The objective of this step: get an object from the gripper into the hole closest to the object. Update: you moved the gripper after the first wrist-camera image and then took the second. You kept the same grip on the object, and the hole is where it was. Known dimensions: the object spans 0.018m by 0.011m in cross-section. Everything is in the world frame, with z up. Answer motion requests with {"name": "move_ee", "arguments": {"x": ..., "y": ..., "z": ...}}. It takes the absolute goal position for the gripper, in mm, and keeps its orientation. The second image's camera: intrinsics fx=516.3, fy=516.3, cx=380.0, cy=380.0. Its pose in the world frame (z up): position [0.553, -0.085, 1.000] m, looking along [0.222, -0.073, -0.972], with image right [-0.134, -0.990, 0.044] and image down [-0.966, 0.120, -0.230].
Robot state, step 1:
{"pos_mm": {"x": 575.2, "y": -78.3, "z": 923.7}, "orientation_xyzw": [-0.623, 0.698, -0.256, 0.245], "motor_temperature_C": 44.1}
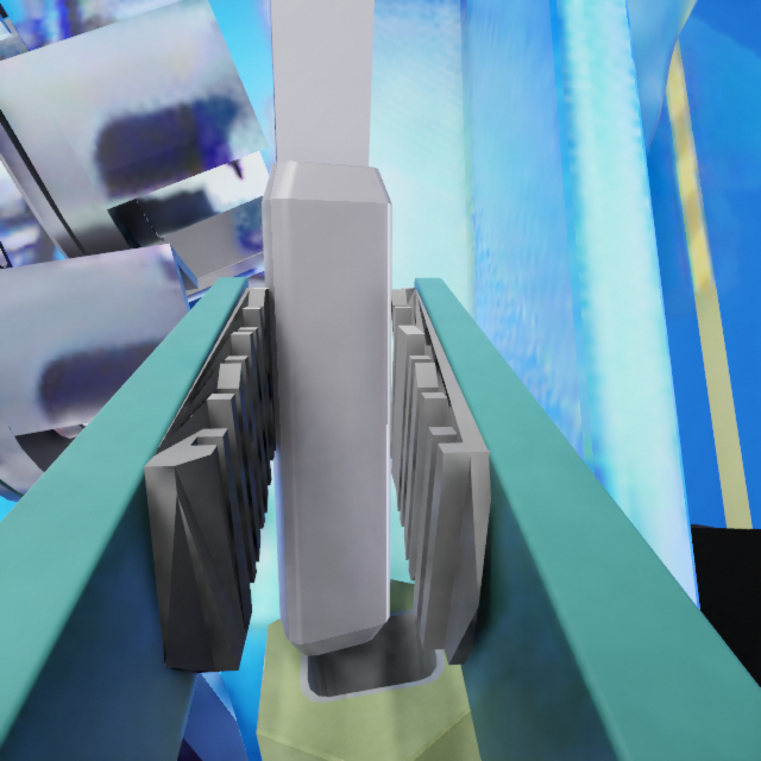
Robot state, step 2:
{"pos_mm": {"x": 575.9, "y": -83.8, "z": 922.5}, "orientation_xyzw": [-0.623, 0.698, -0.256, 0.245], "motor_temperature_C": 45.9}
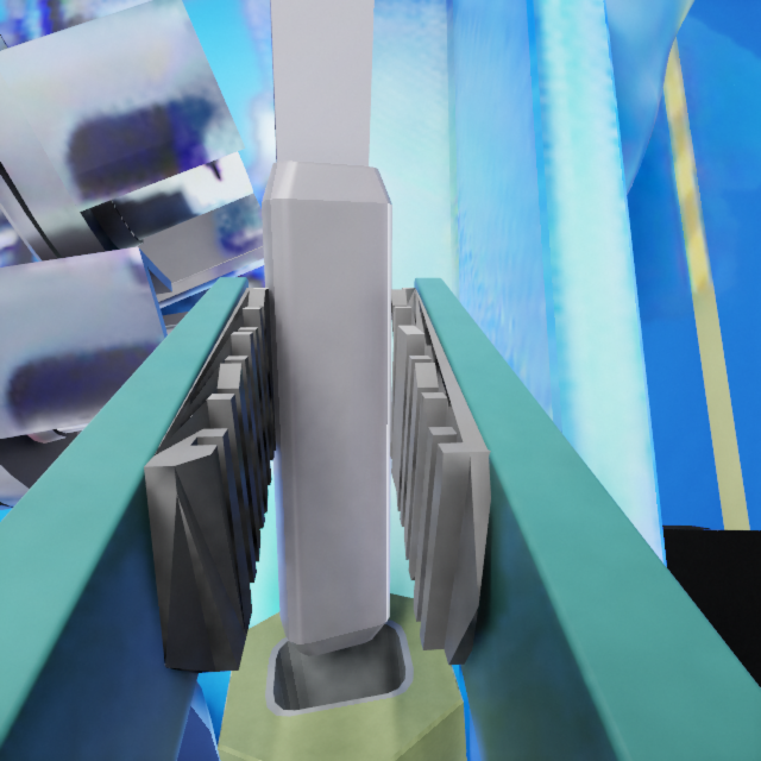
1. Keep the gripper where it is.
{"name": "move_ee", "arguments": {"x": 575.9, "y": -83.8, "z": 922.5}}

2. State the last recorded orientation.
[-0.623, 0.698, -0.256, 0.245]

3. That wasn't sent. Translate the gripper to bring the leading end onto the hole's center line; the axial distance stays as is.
{"name": "move_ee", "arguments": {"x": 573.9, "y": -84.1, "z": 925.9}}
